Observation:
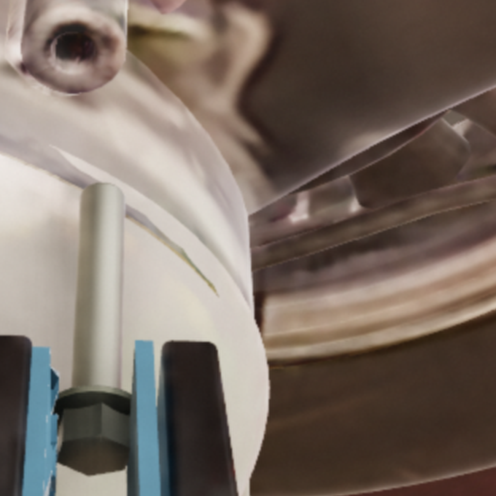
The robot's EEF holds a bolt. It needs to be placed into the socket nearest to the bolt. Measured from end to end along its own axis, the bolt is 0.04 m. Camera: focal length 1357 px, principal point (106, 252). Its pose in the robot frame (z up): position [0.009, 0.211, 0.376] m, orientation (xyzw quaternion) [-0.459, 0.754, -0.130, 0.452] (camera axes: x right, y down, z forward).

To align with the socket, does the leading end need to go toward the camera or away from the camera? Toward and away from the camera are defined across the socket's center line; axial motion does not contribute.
Toward

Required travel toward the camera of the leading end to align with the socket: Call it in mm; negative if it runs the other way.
6

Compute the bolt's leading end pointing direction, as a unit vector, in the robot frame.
[0.95, -0.30, 0.11]

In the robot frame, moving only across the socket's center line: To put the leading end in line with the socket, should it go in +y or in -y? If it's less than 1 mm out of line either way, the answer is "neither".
neither

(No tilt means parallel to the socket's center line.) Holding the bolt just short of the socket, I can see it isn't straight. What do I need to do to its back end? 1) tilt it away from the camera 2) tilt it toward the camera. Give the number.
2

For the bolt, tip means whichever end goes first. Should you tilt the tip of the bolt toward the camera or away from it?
away

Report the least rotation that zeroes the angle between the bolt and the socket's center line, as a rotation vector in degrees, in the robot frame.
[2, 6, 3]

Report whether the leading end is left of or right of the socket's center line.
Right

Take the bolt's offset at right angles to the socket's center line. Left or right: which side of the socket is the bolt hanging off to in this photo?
right

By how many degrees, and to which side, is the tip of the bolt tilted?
1.8° to the left

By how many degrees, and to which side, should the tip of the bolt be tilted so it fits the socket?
1.8° to the right

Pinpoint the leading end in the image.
(102, 194)

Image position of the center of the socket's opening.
(72, 53)

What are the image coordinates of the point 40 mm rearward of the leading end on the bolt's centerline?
(94, 458)

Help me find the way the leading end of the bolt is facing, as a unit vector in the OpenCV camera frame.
[0.02, -0.77, 0.63]

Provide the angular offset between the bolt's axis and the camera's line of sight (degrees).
48.3°

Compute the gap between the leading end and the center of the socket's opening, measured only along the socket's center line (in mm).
22 mm

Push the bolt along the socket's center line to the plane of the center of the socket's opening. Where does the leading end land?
(110, 92)

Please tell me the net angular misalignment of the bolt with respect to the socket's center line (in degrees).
6.8°
